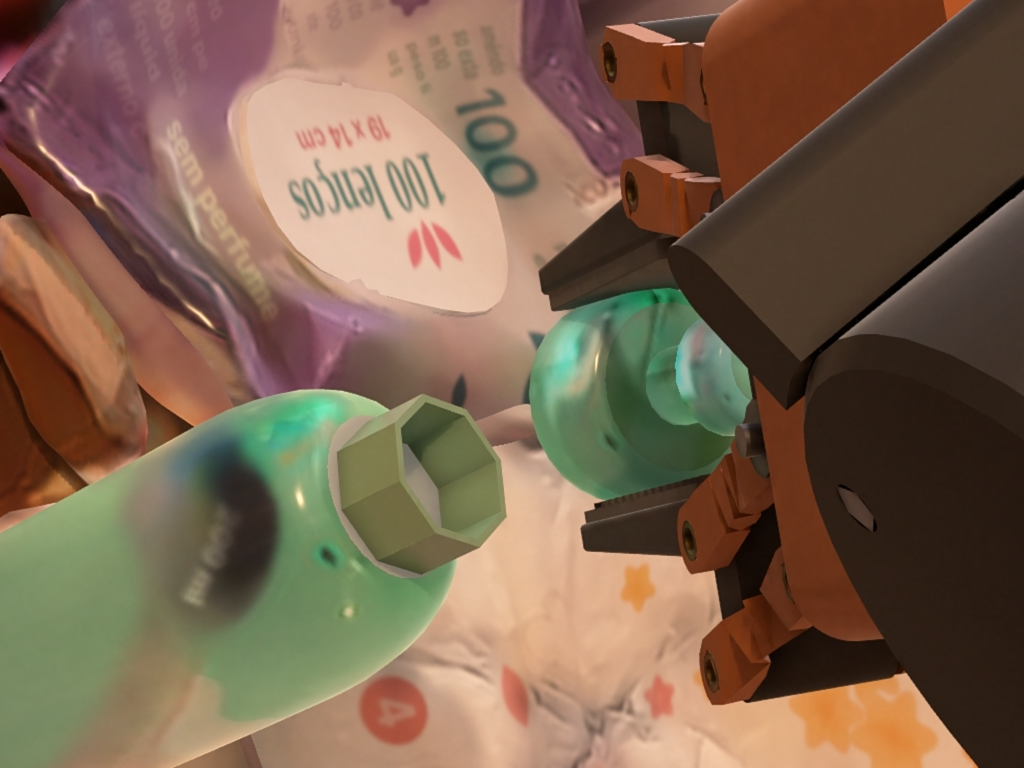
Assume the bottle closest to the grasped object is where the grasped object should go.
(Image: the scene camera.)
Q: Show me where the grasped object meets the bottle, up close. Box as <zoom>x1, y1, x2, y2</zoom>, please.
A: <zoom>360, 60, 970, 670</zoom>
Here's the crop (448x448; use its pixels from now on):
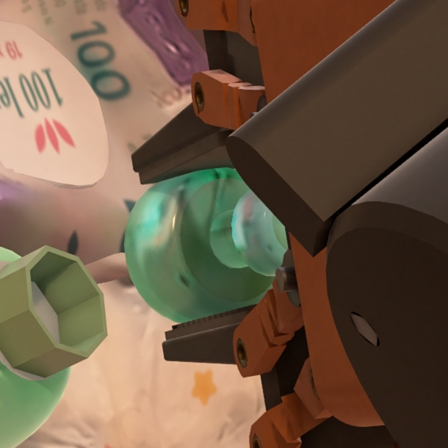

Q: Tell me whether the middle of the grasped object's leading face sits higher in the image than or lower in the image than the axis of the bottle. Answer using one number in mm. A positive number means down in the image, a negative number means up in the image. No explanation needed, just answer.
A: +1.6

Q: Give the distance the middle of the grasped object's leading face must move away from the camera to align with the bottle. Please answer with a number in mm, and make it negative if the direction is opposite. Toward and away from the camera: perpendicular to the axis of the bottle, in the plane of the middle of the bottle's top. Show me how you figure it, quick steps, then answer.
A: Leading end at [185, 251], bottle at [67, 301]
Gap along the axis ≈ 35.3 mm
Pushed straight on, it lands at [73, 305]
Its miss has a component of 3.9 px away from the camera
Scale that way ≈ 2.62 px/mm
Offset = 3.9 / 2.62 = 1.5 mm
=> -1.5

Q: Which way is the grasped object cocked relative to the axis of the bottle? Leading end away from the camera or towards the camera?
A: Away

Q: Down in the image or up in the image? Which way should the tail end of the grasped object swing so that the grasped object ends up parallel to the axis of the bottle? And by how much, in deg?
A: Up, 7 deg
